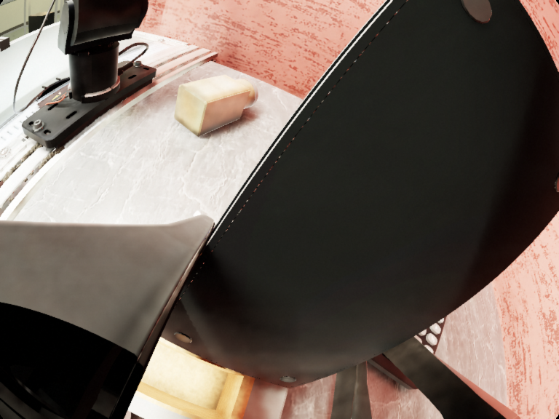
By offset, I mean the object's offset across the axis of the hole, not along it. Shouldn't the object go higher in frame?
No

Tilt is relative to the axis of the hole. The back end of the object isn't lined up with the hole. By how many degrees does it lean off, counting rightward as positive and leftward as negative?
+12.7°

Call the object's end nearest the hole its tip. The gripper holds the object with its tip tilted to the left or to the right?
The tip is tilted to the left.

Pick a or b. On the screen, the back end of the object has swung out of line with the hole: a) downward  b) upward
b

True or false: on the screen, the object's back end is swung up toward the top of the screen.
True

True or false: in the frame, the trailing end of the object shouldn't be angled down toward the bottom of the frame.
False

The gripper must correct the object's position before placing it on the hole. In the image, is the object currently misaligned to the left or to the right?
To the right

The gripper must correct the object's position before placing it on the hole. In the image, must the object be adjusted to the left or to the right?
To the left
